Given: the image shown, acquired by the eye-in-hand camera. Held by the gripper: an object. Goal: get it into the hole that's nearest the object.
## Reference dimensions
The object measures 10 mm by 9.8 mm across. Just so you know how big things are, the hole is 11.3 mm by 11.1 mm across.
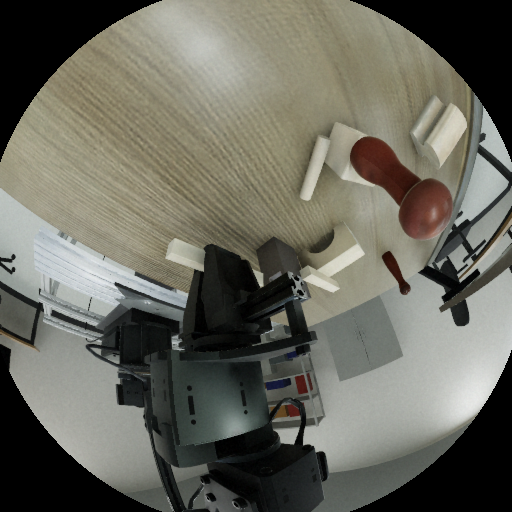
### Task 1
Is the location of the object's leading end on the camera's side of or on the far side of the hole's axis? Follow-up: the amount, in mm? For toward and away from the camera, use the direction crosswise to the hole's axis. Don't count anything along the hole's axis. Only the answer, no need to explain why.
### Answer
2.9 mm to the far side

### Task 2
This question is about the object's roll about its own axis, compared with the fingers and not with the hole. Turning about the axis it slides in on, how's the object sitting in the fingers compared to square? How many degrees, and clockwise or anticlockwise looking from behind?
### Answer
14 degrees clockwise

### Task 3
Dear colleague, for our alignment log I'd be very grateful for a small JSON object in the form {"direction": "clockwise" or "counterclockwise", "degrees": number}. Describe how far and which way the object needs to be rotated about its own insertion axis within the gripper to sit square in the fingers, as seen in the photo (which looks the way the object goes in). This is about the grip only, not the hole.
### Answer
{"direction": "counterclockwise", "degrees": 14}

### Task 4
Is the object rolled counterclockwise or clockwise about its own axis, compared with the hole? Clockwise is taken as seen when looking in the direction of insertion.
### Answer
clockwise

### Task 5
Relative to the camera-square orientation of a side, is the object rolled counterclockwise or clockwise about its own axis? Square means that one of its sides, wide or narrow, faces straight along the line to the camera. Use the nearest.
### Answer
counterclockwise

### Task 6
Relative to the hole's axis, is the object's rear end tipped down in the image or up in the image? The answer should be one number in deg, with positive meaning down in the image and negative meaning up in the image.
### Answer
-1

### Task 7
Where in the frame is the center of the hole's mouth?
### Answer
(276, 281)

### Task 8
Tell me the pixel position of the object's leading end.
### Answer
(258, 280)

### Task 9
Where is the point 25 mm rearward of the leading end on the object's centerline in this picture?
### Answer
(232, 271)

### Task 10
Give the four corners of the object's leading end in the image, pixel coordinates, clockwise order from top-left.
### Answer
(254, 276), (263, 272), (263, 285), (254, 288)

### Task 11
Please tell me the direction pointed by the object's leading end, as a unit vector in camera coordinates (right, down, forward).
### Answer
[0.71, 0.33, 0.62]

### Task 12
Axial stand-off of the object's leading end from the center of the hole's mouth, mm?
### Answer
15.7 mm

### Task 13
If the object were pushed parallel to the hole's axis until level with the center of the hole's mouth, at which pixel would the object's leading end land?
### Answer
(272, 285)

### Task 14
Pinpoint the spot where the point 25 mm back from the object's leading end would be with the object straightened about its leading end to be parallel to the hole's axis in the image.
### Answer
(232, 271)

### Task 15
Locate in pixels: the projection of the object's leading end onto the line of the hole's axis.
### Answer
(263, 276)

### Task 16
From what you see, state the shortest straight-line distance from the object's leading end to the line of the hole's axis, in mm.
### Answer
4.9
